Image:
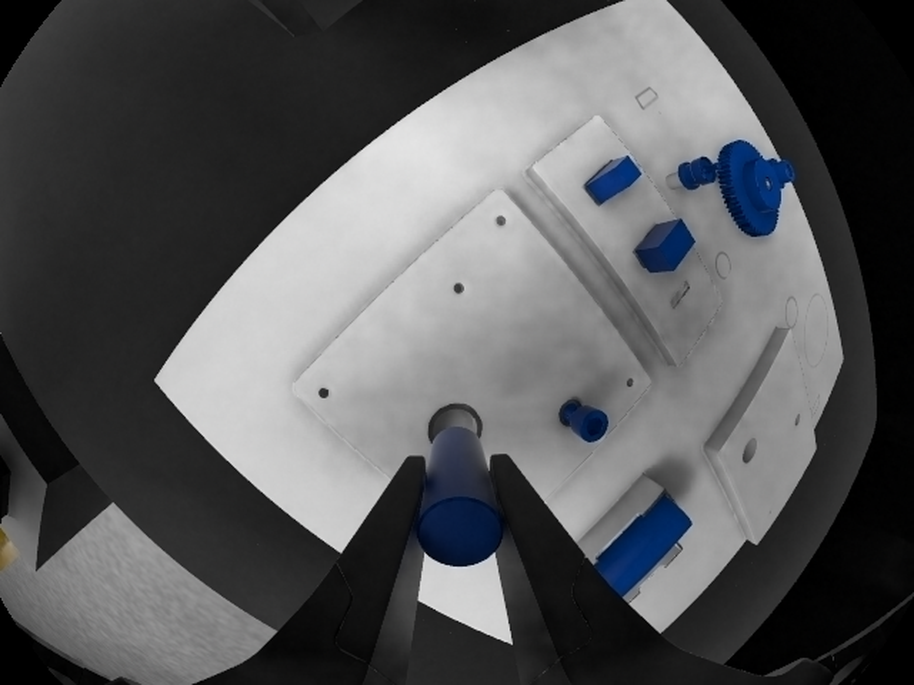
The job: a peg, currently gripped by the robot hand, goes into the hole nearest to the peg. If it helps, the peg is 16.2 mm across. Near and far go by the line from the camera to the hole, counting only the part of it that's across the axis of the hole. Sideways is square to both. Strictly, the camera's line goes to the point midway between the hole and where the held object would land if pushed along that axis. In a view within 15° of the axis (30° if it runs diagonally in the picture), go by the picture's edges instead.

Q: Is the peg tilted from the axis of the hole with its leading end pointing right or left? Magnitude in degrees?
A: 7° right

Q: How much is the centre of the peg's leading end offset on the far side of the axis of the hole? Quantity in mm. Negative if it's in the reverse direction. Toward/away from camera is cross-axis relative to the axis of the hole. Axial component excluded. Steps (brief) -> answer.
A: Leading end at (456, 450), hole at (455, 430)
Gap along the axis ≈ 24.7 mm
Pushed straight in, it lands at (444, 425)
Its miss has a component of 9.4 px to the near side
Scale that way ≈ 2.44 px/mm
Offset = 9.4 / 2.44 = 3.9 mm
So: -3.9

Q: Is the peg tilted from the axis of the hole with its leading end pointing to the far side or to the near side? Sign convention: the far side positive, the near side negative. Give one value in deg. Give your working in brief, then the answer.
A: If it were straight, the peg would be seen about 26° from end-on
It's seen about 19° from end-on
Its rear end leans 26 - 19 = 7° to the near side, so its leading end points to the far side
So: 7

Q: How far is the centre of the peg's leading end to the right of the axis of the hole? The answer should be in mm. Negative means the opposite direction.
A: -2.8

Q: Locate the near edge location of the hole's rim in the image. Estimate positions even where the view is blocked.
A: (445, 411)

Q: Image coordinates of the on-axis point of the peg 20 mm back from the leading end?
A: (457, 475)

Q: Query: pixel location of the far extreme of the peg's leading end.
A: (467, 472)

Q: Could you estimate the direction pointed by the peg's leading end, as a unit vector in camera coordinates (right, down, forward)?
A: [-0.01, -0.04, 1.00]
